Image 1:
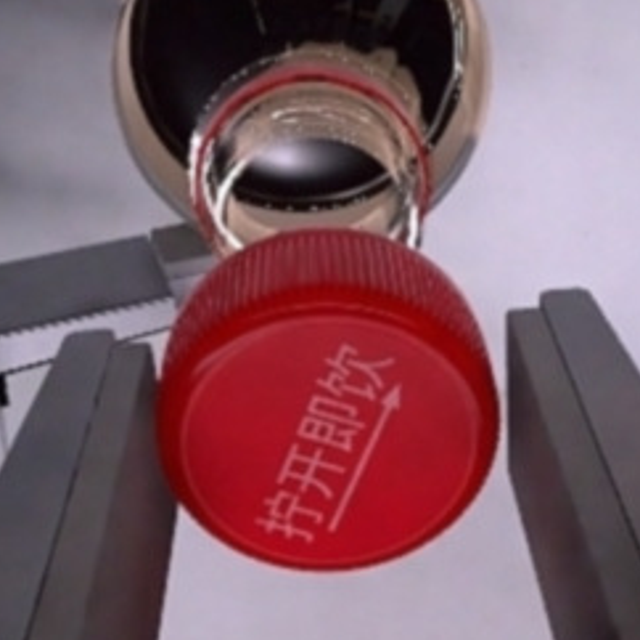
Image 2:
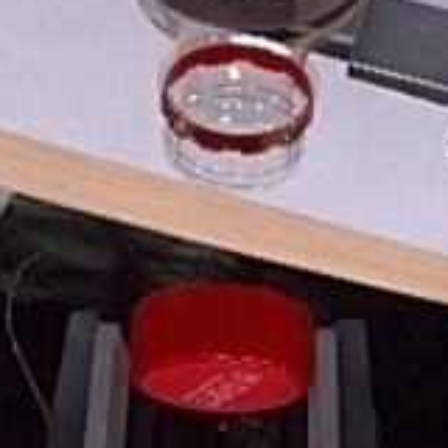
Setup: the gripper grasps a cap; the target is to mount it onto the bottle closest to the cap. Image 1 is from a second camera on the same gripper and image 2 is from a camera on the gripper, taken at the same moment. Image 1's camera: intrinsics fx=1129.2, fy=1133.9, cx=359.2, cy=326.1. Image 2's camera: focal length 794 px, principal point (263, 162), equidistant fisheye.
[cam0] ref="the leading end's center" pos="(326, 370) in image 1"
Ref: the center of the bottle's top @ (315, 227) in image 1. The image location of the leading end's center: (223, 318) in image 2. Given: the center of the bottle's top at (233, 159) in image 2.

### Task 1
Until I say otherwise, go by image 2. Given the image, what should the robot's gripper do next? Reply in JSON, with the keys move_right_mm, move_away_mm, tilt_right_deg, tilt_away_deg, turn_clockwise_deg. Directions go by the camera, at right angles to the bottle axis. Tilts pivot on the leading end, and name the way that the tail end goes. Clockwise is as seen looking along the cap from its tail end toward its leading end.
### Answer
{"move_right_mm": -0.2, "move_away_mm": 0.5, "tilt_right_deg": -1, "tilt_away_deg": 0, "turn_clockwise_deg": 0}
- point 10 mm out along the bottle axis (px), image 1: (319, 263)
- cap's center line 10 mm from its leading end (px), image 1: (328, 431)
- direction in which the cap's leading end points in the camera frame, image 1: [-0.05, -0.48, 0.87]
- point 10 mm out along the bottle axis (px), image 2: (229, 204)
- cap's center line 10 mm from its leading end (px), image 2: (221, 375)
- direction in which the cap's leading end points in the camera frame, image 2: [0.02, -0.83, 0.56]
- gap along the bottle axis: 32.3 mm
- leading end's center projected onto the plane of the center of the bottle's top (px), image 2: (234, 157)
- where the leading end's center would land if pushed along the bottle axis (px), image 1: (314, 231)
